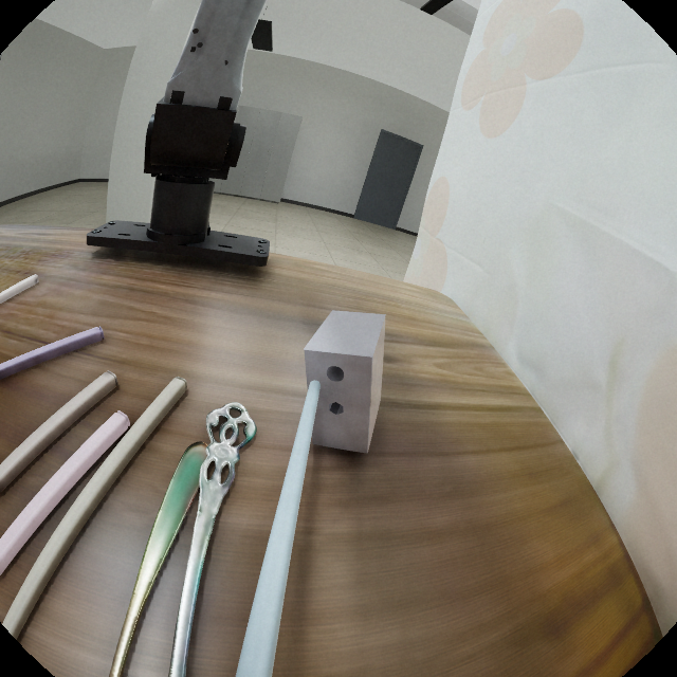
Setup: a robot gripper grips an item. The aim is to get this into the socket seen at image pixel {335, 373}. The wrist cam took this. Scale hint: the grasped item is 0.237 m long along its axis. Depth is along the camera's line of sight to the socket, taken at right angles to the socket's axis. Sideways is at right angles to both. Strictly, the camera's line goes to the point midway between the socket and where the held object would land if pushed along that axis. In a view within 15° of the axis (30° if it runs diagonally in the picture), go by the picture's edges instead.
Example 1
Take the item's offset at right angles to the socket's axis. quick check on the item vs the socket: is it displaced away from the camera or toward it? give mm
away from the camera, 5.2 mm
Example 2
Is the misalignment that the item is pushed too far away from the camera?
Yes
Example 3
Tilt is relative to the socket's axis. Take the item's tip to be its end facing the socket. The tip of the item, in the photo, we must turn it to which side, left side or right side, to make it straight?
right
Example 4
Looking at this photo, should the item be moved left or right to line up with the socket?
It should be moved right.
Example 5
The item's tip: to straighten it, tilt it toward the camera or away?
Toward, by 6°.
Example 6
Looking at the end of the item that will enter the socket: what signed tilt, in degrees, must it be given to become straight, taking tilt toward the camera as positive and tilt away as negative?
6°
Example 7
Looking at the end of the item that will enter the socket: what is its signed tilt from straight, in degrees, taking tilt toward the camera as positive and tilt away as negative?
-6°
